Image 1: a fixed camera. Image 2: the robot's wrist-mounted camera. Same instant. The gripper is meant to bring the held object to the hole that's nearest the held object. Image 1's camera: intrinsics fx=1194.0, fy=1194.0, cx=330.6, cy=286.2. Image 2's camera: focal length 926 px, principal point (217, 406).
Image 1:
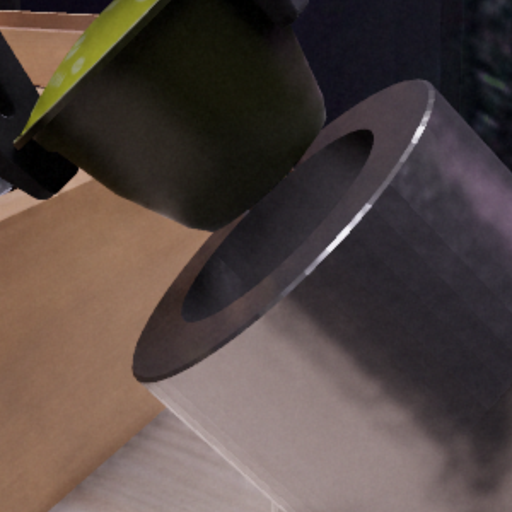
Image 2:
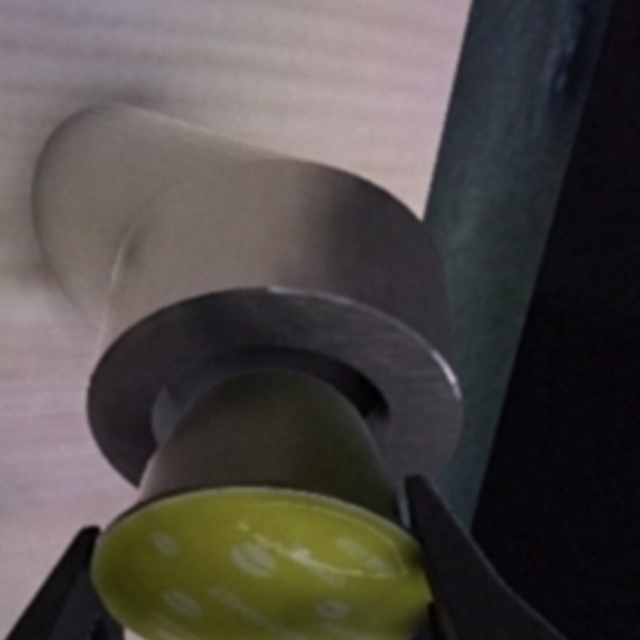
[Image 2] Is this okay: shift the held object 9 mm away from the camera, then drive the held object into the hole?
Yes. It's already straight, so go ahead.
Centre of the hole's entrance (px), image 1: (275, 223)
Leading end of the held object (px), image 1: (270, 176)
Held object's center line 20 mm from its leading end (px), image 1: (188, 94)
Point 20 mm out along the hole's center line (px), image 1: (192, 140)
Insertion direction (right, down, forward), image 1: [0.68, 0.67, 0.29]
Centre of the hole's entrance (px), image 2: (271, 430)
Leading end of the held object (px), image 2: (272, 421)
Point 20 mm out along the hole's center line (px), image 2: (267, 518)
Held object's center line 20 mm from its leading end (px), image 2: (267, 513)
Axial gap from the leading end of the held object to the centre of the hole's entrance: 5 mm
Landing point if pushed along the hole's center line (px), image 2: (273, 399)
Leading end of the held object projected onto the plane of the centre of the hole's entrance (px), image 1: (289, 196)
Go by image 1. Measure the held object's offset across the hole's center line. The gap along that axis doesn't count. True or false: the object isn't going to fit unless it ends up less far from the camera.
True
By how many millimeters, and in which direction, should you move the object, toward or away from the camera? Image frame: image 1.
7 mm toward the camera
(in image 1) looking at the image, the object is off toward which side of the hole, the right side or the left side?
the right side
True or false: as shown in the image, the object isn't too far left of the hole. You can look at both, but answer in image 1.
True
